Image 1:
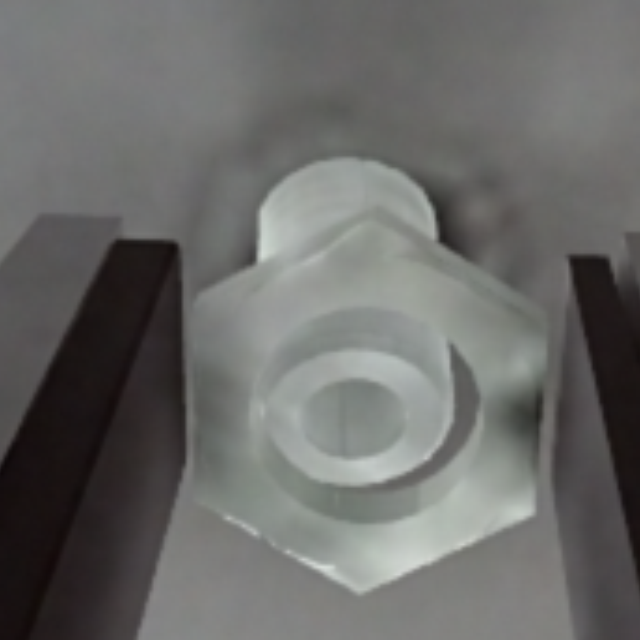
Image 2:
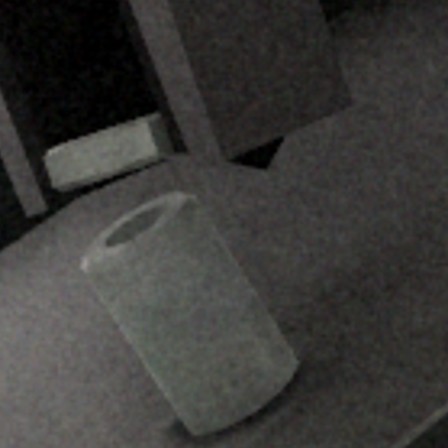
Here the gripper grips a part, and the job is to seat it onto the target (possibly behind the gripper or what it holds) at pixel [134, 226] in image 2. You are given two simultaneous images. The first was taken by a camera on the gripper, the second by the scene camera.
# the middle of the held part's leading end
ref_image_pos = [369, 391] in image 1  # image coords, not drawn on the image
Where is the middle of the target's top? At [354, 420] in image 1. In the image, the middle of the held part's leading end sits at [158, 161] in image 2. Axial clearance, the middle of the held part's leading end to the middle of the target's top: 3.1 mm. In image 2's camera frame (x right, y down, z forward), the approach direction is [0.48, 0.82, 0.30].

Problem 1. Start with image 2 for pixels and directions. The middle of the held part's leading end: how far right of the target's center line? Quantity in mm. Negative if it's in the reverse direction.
4.4

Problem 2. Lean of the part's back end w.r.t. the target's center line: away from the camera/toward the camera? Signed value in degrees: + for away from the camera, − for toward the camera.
14

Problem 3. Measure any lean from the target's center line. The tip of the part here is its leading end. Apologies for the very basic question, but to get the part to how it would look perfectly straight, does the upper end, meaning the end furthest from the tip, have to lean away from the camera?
No

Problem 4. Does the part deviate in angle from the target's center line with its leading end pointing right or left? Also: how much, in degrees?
left, 14°

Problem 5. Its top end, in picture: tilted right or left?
right

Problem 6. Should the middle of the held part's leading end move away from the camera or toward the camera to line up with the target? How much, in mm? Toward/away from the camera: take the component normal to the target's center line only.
toward, 1.8 mm

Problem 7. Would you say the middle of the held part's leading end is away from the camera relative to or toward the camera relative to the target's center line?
away
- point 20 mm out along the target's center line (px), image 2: [1, 17]
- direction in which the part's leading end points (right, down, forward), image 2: [0.31, 0.95, 0.04]
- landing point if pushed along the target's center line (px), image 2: [177, 192]
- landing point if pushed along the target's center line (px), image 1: [367, 351]
